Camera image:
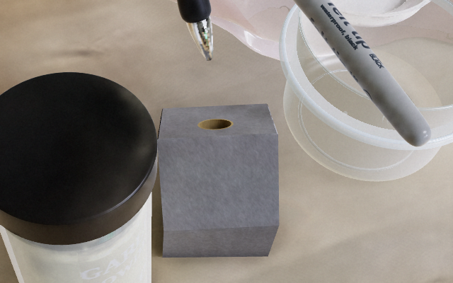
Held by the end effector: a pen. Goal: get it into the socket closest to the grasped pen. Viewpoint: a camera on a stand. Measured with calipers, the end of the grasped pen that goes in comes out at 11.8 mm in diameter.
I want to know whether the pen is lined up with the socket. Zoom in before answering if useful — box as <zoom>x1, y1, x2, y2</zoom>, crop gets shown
<zoom>110, 0, 290, 180</zoom>
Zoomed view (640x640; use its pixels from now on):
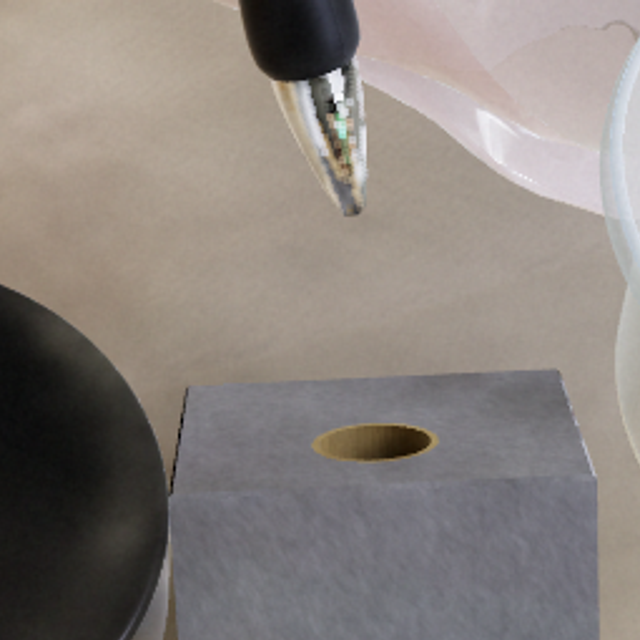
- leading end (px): [353, 211]
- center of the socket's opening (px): [375, 442]
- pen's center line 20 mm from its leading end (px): [306, 43]
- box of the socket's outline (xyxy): [319, 425, 430, 460]
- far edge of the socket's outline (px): [374, 425]
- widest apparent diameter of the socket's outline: 112 px
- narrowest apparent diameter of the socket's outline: 35 px
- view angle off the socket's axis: 72°
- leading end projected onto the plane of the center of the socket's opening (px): [363, 434]
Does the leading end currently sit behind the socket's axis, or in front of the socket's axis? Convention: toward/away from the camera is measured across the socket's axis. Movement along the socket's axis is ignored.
behind
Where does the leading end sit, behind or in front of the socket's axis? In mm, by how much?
behind, 3 mm
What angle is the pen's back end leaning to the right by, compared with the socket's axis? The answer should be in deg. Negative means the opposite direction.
-12
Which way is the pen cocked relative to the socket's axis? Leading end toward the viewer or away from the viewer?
away
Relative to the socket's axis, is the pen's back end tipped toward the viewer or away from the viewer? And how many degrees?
toward, 14°
